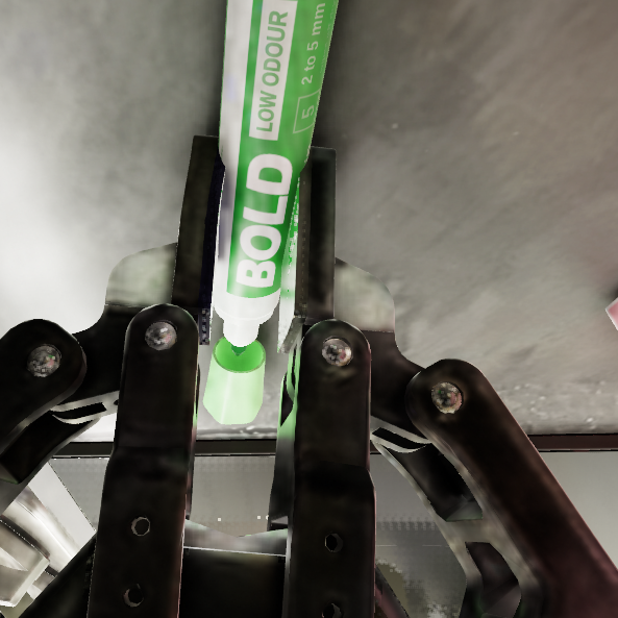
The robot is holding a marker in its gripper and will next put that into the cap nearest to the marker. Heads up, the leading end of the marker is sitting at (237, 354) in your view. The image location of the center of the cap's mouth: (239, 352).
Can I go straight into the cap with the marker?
Yes. It's lined up and straight, so guide it straight in.
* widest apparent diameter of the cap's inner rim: 48 px
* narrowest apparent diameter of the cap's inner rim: 36 px
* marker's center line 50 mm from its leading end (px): (257, 201)
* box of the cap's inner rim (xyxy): [215, 335, 263, 371]
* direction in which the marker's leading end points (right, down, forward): [-0.08, 0.67, 0.74]
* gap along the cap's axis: 1.6 mm
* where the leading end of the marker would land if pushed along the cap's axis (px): (237, 357)
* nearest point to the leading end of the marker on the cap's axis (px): (239, 349)
